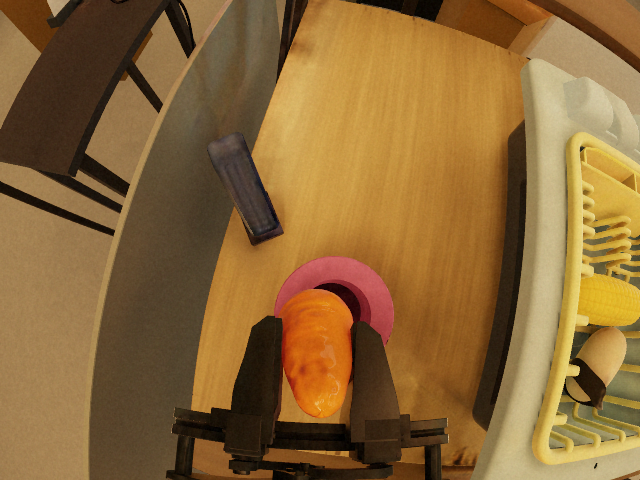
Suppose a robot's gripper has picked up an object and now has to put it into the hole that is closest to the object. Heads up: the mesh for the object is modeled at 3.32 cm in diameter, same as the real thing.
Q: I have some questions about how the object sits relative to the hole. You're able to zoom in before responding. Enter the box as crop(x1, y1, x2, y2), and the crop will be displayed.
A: crop(190, 210, 440, 460)
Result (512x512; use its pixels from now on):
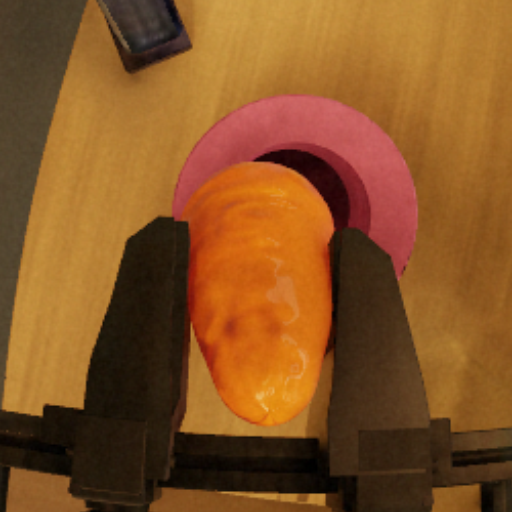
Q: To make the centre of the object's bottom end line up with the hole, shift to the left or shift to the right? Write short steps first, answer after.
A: Leading end at (255, 224), hole at (296, 217)
Gap along the axis ≈ 11.1 mm
Pushed straight in, it lands at (254, 221)
Its miss has a component of 41.4 px to the left
Scale that way ≈ 4.23 px/mm
Offset = 41.4 / 4.23 = 9.8 mm
Final answer: Right
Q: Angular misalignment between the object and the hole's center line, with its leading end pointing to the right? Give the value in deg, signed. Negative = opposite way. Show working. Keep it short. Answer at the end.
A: Leading end at (255, 224)
50 mm back along its center line: (266, 375)
If it were straight, that would be at (256, 246)
The difference has a component of 10.7 px to the right
At about 6.73 px/mm, that's 10.7 / 6.73 = 1.6 mm
Its back end leans asin(1.6 / 50) = 2° that way, so its leading end points to the left
Final answer: -2
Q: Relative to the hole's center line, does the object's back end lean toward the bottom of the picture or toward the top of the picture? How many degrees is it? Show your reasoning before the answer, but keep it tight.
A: Leading end at (255, 224)
50 mm back along its center line: (266, 375)
If it were straight, that would be at (256, 246)
The difference has a component of 134.4 px toward the bottom of the picture
At about 6.44 px/mm, that's 134.4 / 6.44 = 20.9 mm
Its back end leans asin(20.9 / 50) = 25° that way, so its leading end points toward the top of the picture
Final answer: Down, 25°
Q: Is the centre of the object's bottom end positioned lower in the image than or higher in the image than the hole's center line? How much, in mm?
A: Lower, 0.9 mm
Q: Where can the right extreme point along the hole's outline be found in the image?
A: (371, 215)
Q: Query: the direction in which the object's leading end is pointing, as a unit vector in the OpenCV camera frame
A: [-0.05, -0.25, 0.97]
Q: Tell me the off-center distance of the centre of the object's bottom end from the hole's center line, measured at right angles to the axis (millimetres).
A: 9.8 mm
